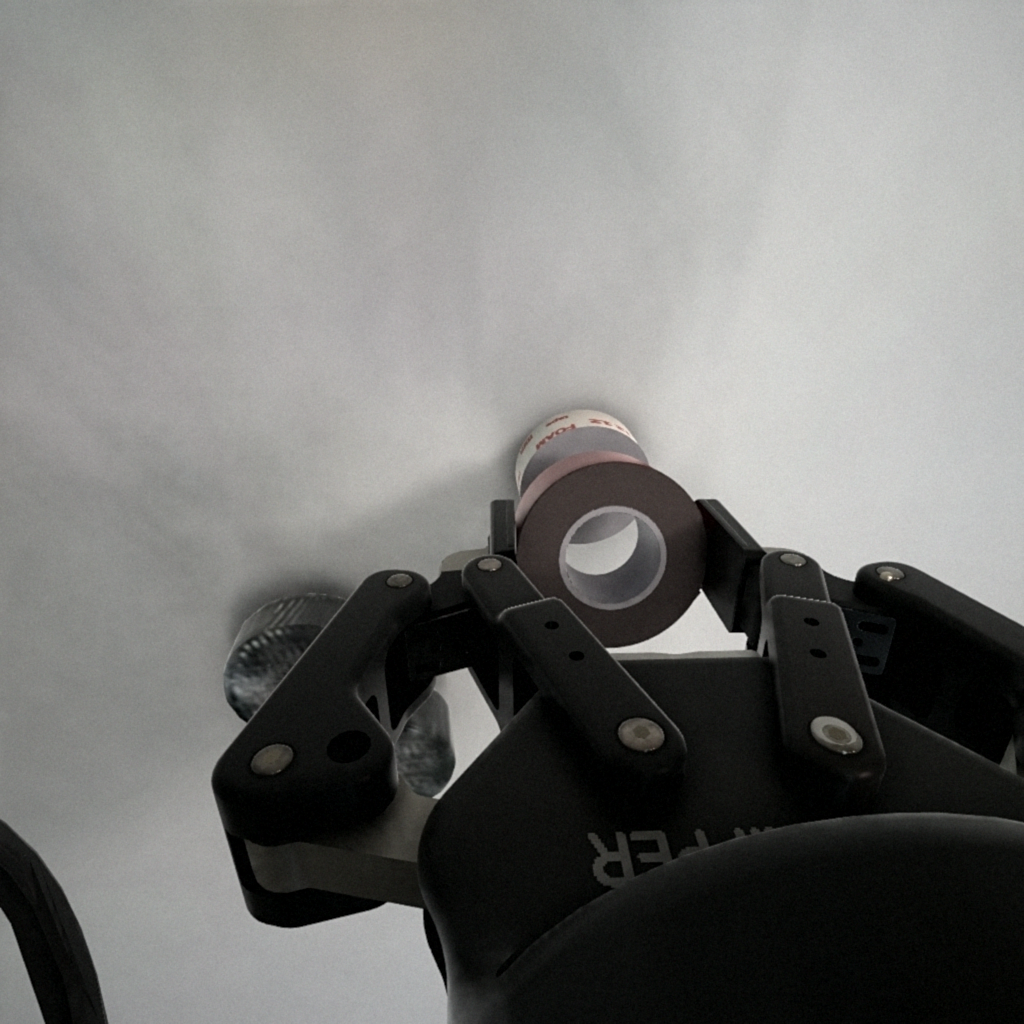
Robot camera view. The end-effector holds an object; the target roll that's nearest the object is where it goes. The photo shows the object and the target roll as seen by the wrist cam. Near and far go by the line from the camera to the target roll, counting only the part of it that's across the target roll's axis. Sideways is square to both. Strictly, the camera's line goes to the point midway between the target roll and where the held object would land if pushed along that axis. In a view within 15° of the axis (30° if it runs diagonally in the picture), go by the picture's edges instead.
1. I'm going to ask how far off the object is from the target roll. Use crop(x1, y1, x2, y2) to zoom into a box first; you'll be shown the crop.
crop(460, 380, 780, 700)
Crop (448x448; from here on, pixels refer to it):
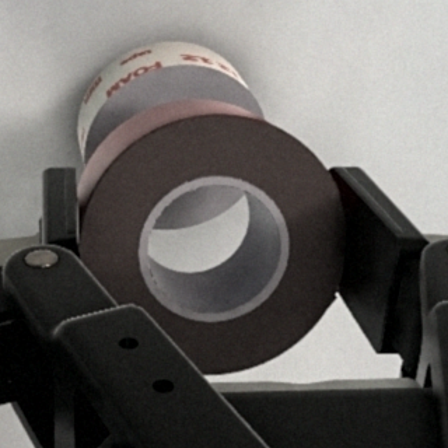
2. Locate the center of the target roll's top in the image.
[176, 151]
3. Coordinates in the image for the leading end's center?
[192, 217]
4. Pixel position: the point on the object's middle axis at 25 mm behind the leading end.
[214, 250]
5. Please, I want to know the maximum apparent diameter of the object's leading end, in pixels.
238 px
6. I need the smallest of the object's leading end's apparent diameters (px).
226 px
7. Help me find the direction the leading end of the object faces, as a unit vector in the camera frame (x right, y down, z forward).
[-0.03, -0.21, 0.98]
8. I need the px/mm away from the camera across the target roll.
3.5
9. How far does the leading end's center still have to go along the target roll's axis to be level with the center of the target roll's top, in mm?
25.4 mm
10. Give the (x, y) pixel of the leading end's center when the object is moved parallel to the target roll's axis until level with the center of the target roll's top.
[170, 164]
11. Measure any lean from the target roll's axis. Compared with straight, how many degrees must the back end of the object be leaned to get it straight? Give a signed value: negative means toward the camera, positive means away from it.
+18°
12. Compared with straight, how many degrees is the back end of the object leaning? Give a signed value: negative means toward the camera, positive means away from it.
-18°
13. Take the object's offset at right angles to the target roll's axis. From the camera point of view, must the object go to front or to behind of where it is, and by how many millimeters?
To front, 2.6 mm
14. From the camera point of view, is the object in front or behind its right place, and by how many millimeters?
Behind, 2.6 mm
